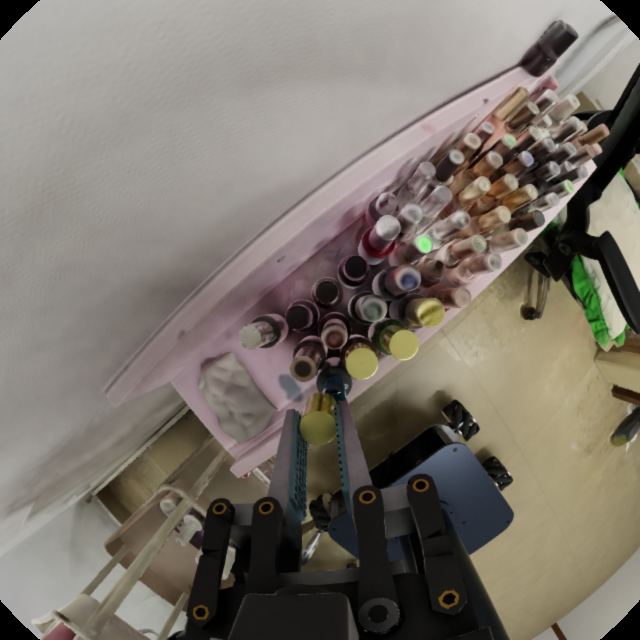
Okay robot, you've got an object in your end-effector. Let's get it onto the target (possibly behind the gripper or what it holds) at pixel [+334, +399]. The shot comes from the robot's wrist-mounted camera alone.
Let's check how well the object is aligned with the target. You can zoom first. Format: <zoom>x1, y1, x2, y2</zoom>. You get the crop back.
<zoom>280, 360, 380, 460</zoom>
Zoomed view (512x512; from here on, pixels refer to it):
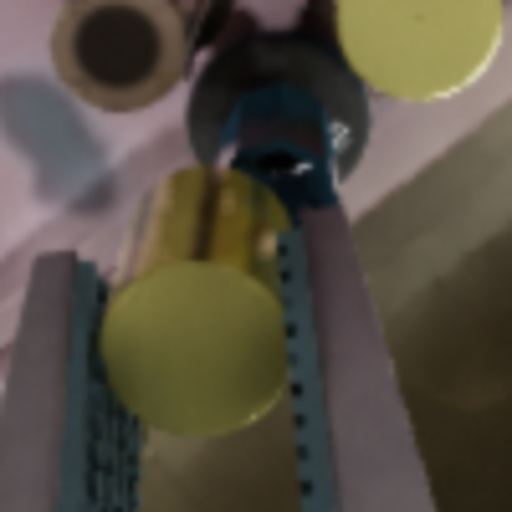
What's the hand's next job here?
Move the object 8 mm right and 5 mm towards the camera. Then slide it straight on.
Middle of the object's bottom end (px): (209,243)
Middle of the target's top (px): (276,200)
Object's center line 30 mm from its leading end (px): (199,334)
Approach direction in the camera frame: [0.05, -0.05, 1.00]
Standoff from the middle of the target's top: 5 mm
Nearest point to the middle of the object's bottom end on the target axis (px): (276,212)
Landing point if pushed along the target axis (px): (211,230)
